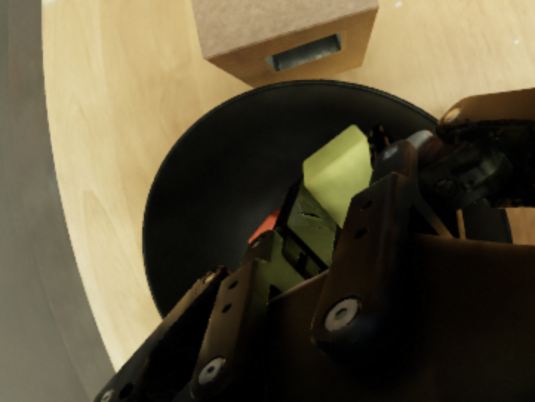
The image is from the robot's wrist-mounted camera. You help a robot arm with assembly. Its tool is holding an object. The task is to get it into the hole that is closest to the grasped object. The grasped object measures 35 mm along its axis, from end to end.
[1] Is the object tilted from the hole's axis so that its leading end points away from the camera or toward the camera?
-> toward

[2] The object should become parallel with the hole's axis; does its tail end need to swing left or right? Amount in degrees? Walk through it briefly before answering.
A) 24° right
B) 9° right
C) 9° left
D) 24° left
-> Leading end at [329, 151]
20 mm back along its center line: [362, 188]
If it were straight, that would be at [344, 201]
The difference has a component of 20.8 px right
At about 2.59 px/mm, that's 20.8 / 2.59 = 8.0 mm
Its tail end leans asin(8.0 / 20) = 24° that way, so its leading end points left
=> D

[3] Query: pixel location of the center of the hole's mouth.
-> [305, 54]

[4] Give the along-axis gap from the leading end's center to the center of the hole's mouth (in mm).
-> 39.0

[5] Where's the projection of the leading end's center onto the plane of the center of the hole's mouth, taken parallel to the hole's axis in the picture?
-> [301, 55]
